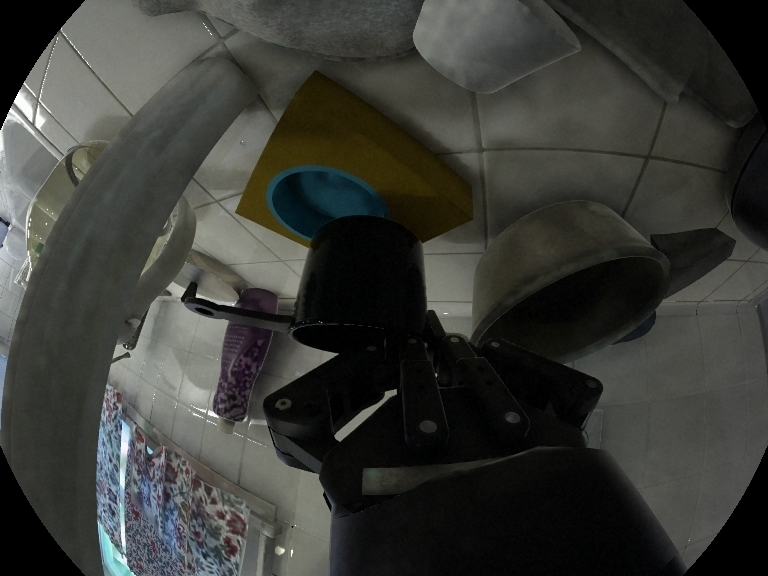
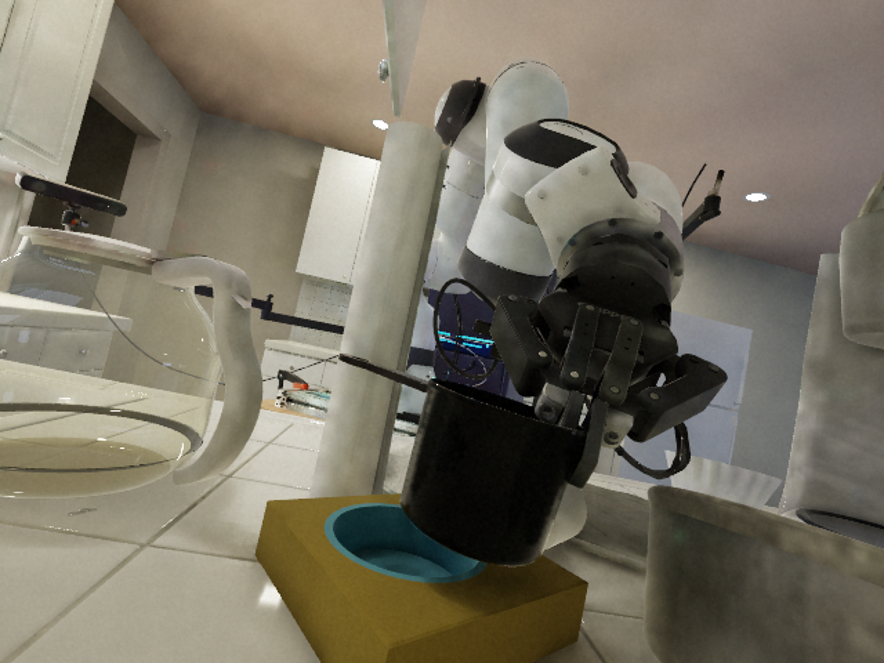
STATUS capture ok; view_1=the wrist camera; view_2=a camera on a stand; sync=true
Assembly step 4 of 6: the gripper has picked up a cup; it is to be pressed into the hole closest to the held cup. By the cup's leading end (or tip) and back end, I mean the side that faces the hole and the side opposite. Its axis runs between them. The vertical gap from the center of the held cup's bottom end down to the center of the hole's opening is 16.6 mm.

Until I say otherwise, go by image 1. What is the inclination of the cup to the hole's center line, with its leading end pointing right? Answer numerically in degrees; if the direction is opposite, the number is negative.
-5
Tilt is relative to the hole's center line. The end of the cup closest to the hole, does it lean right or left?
It leans left.
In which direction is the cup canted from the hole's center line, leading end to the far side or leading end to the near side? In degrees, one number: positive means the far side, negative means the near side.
+2
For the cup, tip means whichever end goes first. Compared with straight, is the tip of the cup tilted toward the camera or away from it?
The tip is tilted 2° away from the camera.
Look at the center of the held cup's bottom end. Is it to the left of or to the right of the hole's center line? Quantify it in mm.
31.0 mm right
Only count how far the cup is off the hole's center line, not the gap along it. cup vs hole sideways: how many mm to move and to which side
31.0 mm, left
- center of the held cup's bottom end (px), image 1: (367, 247)
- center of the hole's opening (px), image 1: (326, 213)
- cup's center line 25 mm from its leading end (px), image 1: (363, 283)
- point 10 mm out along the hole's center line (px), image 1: (322, 225)
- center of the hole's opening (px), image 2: (407, 536)
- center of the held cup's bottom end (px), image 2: (468, 526)
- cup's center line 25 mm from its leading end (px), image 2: (483, 475)
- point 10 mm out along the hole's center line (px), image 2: (411, 516)
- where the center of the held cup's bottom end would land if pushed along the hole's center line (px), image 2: (461, 561)
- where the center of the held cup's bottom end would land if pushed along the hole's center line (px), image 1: (372, 226)
